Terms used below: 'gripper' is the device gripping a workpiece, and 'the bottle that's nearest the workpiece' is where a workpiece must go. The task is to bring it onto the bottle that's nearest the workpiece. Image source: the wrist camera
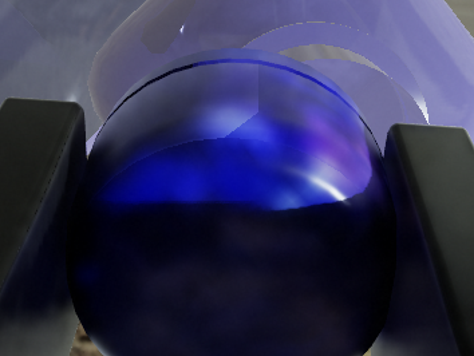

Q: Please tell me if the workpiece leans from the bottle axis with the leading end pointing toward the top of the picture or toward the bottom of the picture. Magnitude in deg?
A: Up, 14°

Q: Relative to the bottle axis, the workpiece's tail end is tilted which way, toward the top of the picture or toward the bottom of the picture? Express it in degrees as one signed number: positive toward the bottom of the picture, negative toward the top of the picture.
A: 14

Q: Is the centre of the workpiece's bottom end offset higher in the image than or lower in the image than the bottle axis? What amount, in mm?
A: Higher, 0.5 mm

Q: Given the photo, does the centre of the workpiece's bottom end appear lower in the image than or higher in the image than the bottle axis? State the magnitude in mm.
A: Higher, 0.5 mm

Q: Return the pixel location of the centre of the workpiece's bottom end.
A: (237, 186)

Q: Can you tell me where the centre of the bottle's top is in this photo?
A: (325, 170)

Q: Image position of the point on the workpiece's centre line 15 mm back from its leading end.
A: (233, 266)

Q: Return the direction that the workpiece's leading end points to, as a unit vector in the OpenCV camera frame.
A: [-0.01, -0.49, 0.87]

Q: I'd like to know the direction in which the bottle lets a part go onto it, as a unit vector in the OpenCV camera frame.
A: [-0.02, -0.27, 0.96]

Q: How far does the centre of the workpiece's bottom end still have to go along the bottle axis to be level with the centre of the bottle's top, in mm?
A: Can't tell exactly when looking along the axis: probably 2 to 13 mm. A side view would help.

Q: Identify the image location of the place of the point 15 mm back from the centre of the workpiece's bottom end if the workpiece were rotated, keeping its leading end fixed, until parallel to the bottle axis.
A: (234, 230)

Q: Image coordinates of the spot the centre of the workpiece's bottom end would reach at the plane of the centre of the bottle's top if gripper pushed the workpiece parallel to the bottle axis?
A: (238, 166)
